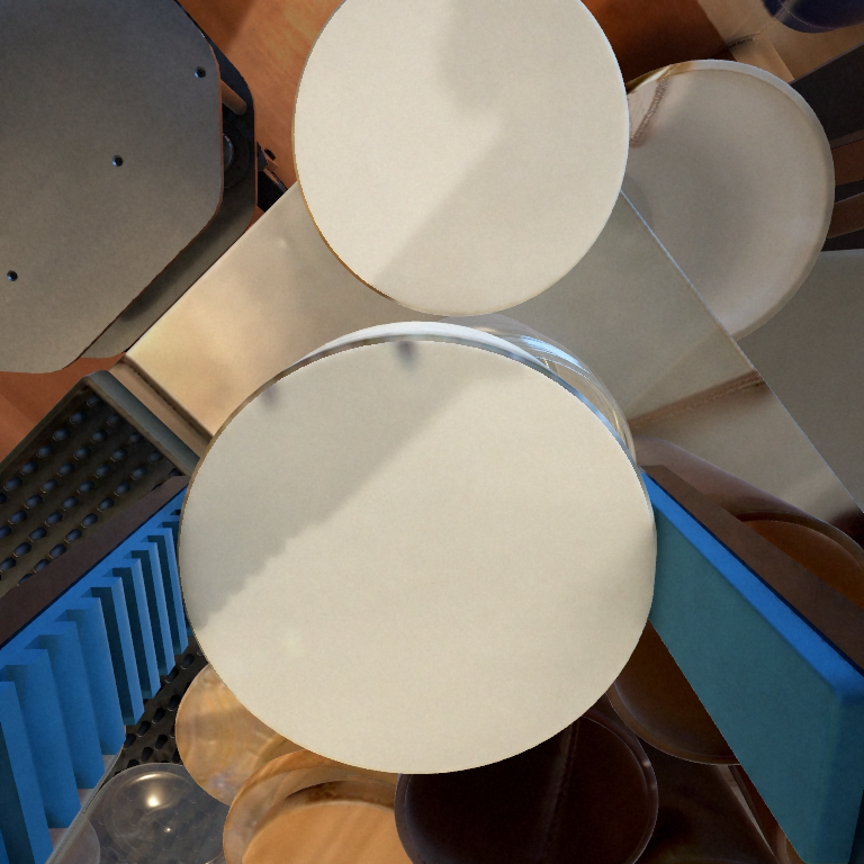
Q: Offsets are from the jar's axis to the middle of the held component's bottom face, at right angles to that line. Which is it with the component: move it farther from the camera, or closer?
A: Move it farther from the camera, 9.3 mm.
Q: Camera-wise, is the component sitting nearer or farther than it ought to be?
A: nearer
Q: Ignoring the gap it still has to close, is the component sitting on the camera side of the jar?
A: Yes
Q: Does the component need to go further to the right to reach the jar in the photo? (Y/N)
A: Y
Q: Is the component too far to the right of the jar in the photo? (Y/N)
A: N
